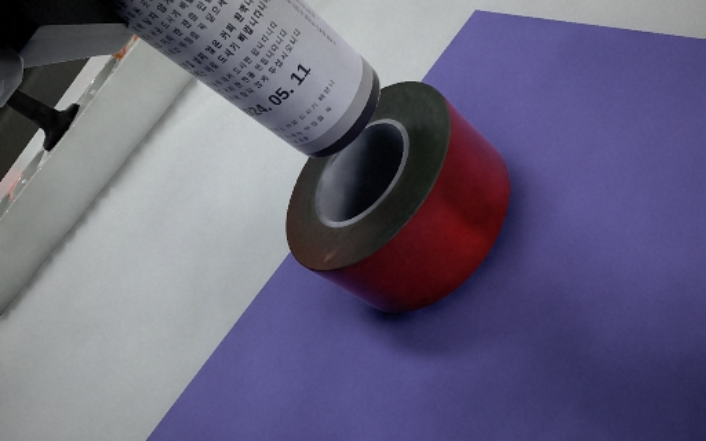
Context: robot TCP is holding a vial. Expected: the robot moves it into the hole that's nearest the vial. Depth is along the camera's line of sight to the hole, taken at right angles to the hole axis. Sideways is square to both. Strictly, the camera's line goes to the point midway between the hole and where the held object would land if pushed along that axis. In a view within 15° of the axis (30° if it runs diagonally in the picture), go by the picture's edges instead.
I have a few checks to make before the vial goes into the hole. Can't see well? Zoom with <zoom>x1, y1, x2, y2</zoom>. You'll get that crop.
<zoom>100, 0, 470, 370</zoom>
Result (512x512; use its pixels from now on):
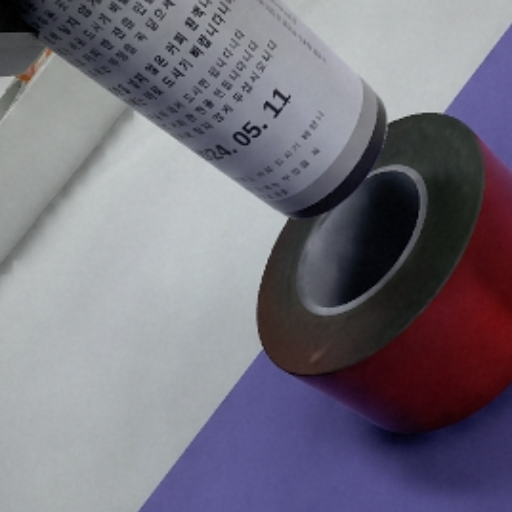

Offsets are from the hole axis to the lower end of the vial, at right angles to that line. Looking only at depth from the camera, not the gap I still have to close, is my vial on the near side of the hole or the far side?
It's on the near side.

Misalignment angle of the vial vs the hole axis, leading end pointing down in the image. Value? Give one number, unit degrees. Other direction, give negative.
-1

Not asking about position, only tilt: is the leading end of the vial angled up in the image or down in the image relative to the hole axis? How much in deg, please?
Up, 1°

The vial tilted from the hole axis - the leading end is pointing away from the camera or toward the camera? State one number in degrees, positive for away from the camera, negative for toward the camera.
5

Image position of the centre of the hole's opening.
(357, 237)

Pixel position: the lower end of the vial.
(332, 157)

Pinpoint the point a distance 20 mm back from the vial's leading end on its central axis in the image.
(239, 80)

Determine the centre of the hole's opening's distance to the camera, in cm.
13.9 cm

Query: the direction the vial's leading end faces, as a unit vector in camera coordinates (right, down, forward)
[0.64, 0.43, 0.64]

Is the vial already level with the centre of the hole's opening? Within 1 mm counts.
No

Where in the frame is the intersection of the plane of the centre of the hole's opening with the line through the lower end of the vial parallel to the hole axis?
(392, 208)

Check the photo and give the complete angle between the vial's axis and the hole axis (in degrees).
5°
